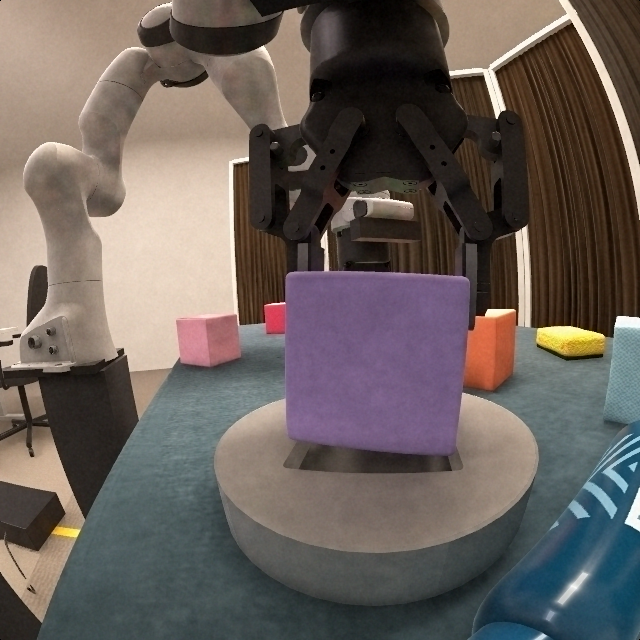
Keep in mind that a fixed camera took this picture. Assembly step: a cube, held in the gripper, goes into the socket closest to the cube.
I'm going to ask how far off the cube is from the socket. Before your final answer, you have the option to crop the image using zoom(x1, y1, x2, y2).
zoom(200, 180, 570, 550)
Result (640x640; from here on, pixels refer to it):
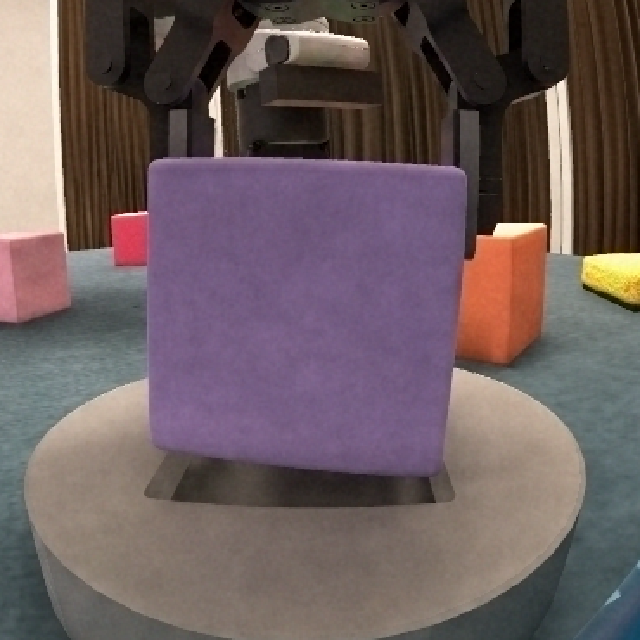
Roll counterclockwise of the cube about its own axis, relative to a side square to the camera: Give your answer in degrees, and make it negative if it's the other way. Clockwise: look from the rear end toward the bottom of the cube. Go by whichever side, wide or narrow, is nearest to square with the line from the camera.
-4.9
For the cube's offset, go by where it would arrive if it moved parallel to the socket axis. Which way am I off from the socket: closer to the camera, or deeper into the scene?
Deeper into the scene.
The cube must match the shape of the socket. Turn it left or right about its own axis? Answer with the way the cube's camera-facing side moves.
Right
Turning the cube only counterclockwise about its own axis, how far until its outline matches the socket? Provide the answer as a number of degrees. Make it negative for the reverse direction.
4.5
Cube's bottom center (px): (308, 412)
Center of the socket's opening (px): (305, 435)
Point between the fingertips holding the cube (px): (321, 249)
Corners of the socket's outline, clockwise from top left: (206, 387), (414, 385), (460, 502), (139, 497)
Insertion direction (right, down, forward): [0.06, 0.99, 0.10]
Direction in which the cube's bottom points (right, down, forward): [-0.01, 0.99, 0.10]
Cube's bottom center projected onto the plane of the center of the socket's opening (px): (308, 424)
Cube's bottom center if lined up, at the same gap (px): (305, 423)
